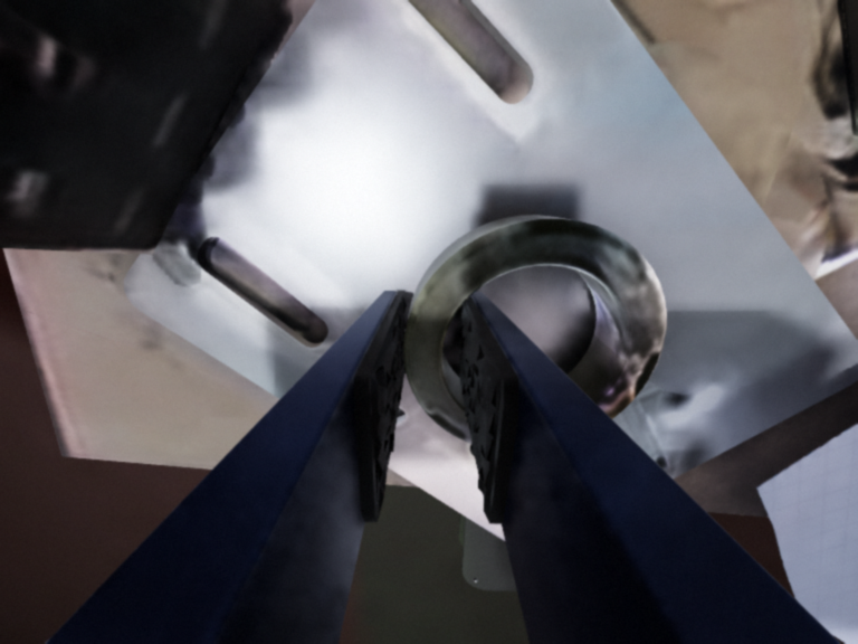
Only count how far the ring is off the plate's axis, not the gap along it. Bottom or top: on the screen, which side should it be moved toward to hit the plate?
top
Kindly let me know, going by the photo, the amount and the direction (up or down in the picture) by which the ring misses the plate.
Down, 2 mm
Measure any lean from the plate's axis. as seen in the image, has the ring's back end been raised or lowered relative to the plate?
it's been lowered.
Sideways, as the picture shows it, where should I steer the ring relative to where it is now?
Further left
